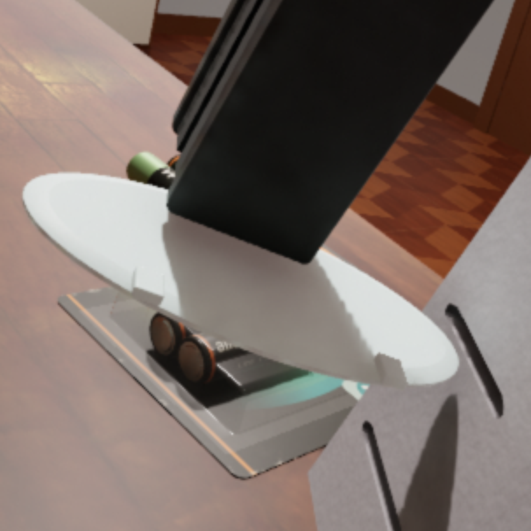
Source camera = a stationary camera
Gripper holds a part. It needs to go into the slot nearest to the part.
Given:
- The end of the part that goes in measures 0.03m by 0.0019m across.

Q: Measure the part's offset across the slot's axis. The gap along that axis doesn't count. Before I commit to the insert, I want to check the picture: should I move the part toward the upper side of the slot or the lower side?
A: Move it toward the upper side in the picture.
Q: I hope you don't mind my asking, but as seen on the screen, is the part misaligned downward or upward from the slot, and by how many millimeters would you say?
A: Downward, 1 mm
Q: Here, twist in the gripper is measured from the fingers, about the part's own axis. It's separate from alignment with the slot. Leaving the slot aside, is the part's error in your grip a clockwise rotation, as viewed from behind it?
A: No
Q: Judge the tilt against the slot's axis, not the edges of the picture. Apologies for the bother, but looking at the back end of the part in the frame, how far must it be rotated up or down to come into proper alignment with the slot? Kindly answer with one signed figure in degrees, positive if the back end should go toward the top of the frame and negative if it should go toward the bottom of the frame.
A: +3°
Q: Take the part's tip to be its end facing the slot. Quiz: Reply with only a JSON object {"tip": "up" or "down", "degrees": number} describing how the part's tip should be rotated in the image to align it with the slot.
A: {"tip": "down", "degrees": 3}
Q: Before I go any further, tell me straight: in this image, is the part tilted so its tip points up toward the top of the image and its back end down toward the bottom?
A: Yes
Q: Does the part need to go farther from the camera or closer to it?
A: Closer to the camera, by 2 mm.
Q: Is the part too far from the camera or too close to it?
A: Too far from the camera, by 2 mm.
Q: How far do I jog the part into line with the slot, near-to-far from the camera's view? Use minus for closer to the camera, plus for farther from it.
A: -2 mm
